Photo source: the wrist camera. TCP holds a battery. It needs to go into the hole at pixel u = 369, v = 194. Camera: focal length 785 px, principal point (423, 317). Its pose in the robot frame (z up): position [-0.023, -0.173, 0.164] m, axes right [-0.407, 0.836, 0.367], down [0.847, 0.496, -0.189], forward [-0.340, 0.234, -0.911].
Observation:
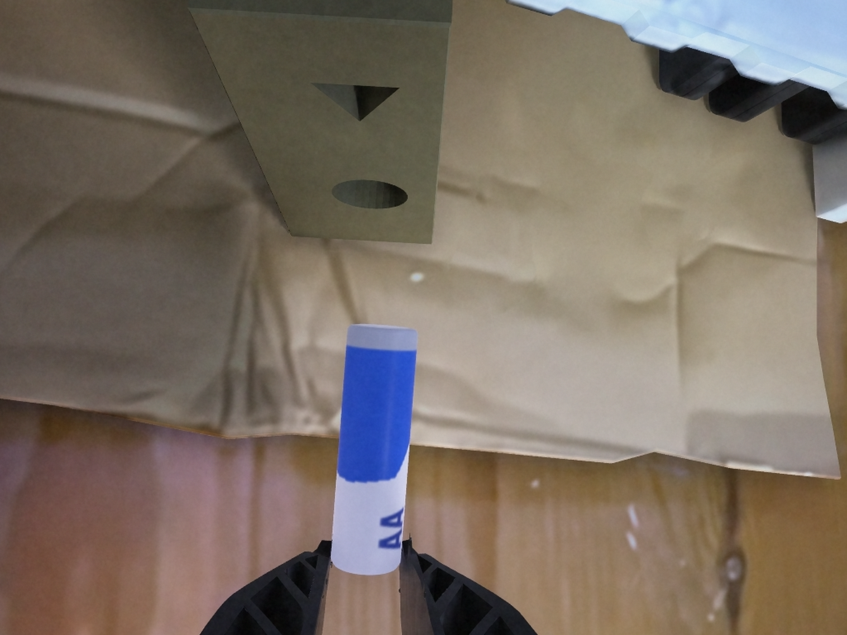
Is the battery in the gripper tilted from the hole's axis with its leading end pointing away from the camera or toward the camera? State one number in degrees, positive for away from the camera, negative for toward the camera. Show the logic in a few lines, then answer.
If it were straight, the battery would be seen about 78° from end-on
It's seen about 93° from end-on
Its back end leans 93 - 78 = 15° away from the camera, so its leading end points toward the camera
Final answer: -15
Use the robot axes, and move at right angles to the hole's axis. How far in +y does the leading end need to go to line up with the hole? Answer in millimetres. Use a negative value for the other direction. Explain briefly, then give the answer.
Move right ≈ -4.9 mm, along [-0.37, 0.88, 0.29]
Move away from the camera ≈ 17.1 mm, along [-0.11, 0.27, -0.96]
y: -4.9 × 0.88 + 17.1 × 0.27 = 0.3 mm
Final answer: 0.3
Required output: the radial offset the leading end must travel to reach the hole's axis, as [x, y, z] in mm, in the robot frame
[-0.1, 0.3, -17.8]
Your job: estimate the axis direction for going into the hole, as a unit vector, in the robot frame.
[-0.92, -0.39, 0.00]
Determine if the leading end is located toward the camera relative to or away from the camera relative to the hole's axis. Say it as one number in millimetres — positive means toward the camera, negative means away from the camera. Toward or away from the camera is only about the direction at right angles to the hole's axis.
17.1
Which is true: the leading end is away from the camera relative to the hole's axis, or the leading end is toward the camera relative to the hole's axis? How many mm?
17.1 mm toward
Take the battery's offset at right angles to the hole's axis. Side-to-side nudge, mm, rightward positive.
-4.9 mm
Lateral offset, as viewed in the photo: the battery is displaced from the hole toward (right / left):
Right
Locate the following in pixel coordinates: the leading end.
(383, 326)
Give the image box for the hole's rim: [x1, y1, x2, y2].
[331, 179, 407, 208]
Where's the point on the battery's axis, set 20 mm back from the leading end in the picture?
(375, 423)
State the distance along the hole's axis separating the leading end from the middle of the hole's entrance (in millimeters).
34.8
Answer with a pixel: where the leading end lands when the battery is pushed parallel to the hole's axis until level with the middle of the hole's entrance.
(393, 167)
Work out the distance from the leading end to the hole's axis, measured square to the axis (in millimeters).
17.8
